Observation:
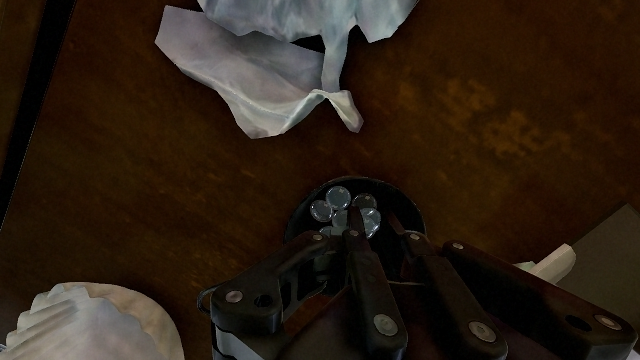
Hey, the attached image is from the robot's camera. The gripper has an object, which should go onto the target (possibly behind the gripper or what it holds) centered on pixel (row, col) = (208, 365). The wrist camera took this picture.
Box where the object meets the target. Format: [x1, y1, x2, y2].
[300, 160, 400, 260]
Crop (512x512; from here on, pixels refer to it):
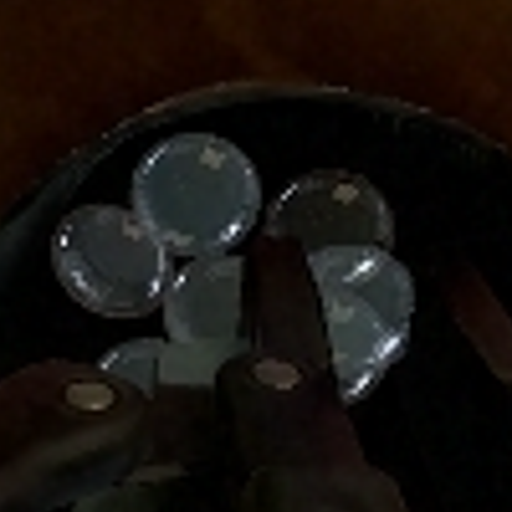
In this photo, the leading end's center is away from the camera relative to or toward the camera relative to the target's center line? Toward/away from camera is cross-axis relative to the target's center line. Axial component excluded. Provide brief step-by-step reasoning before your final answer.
Leading end at (343, 298), target at (333, 246)
Gap along the axis ≈ 12.1 mm
Pushed straight on, it lands at (332, 262)
Its miss has a component of 15.2 px away from the camera
Scale that way ≈ 6.42 px/mm
Offset = 15.2 / 6.42 = 2.4 mm
=> Away
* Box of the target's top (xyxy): [293, 209, 372, 282]
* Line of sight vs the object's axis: 31 degrees
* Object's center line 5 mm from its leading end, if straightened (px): (348, 314)
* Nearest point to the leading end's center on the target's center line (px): (344, 281)
